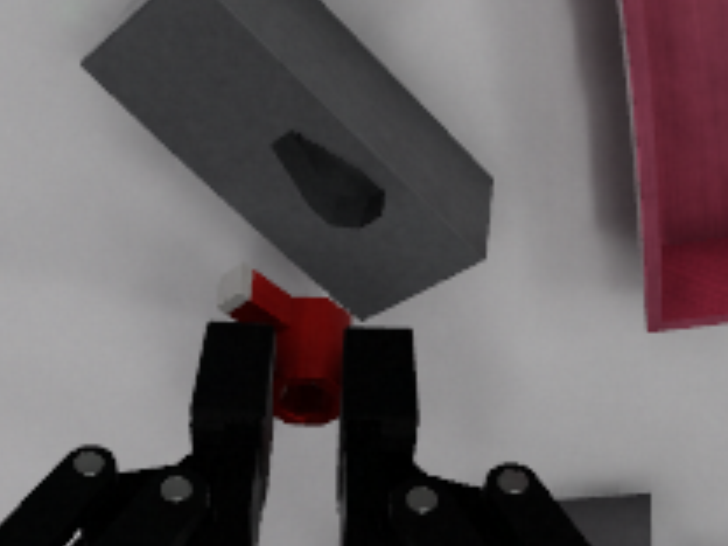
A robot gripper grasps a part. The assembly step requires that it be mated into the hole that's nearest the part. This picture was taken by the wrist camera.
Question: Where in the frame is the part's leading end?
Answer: (286, 307)

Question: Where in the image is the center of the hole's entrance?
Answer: (326, 181)

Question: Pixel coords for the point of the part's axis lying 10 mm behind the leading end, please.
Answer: (281, 361)

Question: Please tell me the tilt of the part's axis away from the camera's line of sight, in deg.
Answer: 48

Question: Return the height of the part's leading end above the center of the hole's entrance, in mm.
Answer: 33.2

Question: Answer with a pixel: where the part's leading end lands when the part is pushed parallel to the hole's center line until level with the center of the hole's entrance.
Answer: (332, 167)

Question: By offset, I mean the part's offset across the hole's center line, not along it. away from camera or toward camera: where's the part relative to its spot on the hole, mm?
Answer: toward camera, 3.3 mm

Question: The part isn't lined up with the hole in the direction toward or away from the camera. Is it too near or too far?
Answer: Too near
